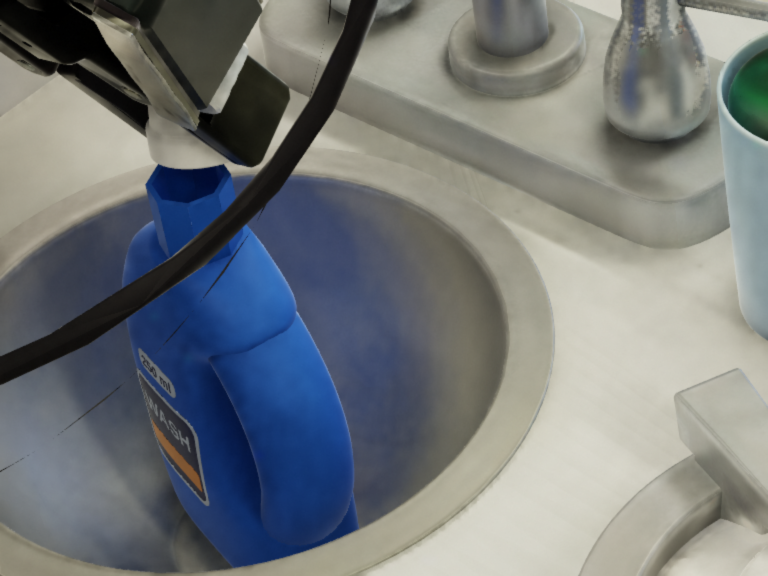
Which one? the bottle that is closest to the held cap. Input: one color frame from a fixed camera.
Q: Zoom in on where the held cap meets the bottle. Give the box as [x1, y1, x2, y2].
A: [100, 90, 290, 280]
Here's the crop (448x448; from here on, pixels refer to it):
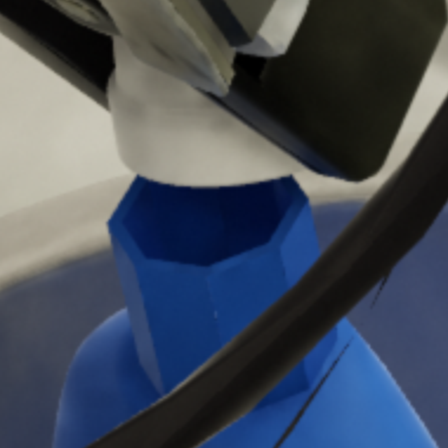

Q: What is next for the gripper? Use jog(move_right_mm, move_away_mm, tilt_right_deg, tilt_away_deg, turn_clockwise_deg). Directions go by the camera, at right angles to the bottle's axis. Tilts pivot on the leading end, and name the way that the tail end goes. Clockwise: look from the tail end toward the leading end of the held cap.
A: jog(-5.2, -5.5, -4, -15, 0)

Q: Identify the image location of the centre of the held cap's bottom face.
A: (243, 135)

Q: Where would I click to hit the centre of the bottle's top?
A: (207, 210)

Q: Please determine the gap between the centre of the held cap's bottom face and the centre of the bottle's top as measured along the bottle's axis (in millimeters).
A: 3.9 mm

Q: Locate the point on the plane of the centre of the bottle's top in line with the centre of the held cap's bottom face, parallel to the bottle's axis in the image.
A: (250, 165)
